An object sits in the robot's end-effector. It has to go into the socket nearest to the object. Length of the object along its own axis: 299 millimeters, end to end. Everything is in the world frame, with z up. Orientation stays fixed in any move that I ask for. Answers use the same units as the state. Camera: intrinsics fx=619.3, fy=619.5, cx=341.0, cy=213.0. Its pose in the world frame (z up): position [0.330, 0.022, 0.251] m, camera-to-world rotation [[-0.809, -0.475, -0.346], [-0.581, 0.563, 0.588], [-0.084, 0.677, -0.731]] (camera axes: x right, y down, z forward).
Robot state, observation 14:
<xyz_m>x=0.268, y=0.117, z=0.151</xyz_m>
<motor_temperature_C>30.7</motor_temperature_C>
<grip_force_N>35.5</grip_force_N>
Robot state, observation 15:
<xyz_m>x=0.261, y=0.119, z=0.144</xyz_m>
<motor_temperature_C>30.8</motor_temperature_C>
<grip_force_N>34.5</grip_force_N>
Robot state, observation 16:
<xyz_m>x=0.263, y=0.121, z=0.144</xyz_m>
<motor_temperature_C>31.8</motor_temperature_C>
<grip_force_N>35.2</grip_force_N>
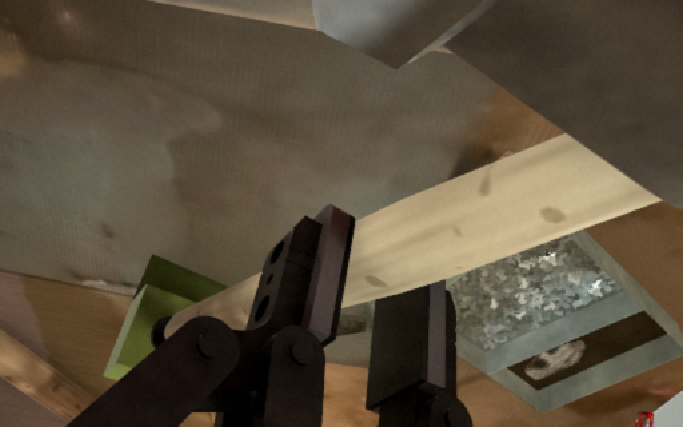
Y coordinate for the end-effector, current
0.121

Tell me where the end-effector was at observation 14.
x=0.268, y=0.117, z=0.151

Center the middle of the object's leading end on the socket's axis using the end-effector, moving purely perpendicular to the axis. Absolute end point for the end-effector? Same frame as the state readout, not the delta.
x=0.264, y=0.122, z=0.146

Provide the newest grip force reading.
35.2 N
